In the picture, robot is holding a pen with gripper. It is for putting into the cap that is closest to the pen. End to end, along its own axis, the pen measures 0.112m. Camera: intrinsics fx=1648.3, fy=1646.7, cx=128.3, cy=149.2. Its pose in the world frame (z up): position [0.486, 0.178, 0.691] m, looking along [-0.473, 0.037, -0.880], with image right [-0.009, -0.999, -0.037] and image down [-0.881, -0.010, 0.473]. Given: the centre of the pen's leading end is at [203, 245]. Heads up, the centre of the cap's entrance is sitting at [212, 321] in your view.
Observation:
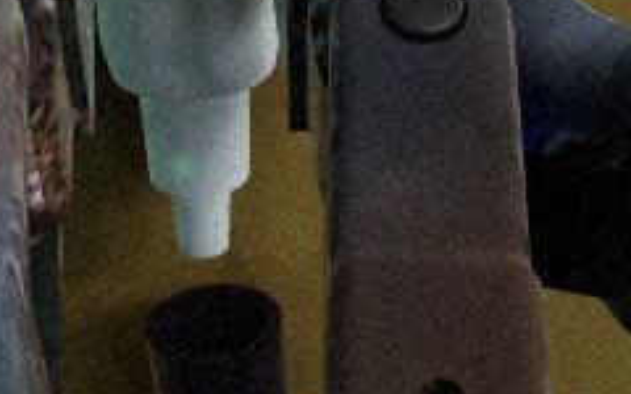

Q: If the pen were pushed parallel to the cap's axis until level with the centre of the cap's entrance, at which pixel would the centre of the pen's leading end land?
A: [214, 321]

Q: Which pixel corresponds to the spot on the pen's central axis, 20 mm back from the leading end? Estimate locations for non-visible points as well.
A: [192, 67]

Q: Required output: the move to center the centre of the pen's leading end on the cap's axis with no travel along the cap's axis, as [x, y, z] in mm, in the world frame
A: [0.0, 0.2, -0.1]

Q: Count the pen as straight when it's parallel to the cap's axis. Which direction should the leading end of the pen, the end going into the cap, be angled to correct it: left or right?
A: right

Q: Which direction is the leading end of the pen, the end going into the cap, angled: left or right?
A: left

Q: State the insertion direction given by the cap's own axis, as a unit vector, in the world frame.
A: [-0.99, -0.13, 0.00]

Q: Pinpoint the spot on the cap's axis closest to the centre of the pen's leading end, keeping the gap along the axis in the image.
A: [201, 244]

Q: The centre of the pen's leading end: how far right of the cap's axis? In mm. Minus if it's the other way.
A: 0

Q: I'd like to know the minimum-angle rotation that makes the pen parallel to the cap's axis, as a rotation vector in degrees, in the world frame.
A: [0, 0, 4]

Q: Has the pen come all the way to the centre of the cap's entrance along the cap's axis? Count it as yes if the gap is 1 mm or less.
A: no

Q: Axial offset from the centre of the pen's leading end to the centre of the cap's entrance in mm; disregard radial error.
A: 9 mm
